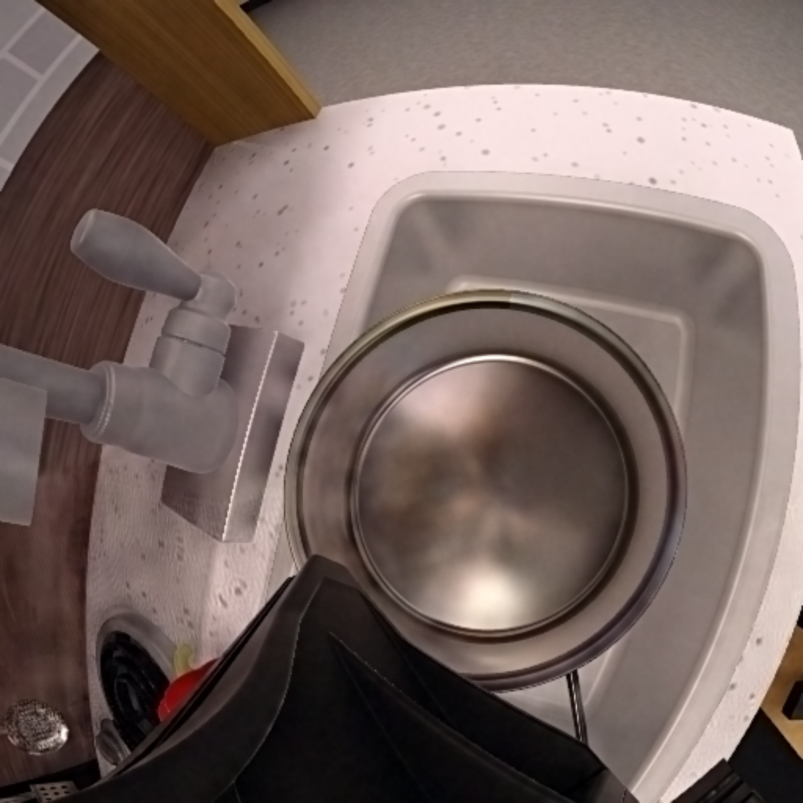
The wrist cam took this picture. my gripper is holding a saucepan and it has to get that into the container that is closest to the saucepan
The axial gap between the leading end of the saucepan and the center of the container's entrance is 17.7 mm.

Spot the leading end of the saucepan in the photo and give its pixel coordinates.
(486, 492)
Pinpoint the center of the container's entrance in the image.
(525, 506)
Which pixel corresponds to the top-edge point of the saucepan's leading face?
(483, 355)
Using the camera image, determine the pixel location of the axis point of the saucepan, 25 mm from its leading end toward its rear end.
(473, 483)
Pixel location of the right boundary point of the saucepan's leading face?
(633, 485)
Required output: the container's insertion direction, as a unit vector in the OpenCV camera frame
[0.37, 0.19, 0.91]
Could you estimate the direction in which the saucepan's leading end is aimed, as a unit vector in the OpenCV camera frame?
[0.32, 0.30, 0.90]
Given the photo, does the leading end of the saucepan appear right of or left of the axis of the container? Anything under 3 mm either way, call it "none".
Left
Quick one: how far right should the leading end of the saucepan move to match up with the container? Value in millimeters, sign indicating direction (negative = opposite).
9.7
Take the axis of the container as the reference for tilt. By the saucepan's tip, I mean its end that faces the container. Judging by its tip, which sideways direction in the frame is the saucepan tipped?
Left
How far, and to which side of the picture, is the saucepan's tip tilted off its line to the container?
3° to the left
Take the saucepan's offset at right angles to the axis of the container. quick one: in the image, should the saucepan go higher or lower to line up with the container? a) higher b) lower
b
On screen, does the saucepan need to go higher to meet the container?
No
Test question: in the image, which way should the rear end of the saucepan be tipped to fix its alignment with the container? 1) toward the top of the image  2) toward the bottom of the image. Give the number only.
2
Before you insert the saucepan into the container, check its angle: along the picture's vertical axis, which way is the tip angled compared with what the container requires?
Down
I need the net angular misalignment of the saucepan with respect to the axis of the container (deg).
7°
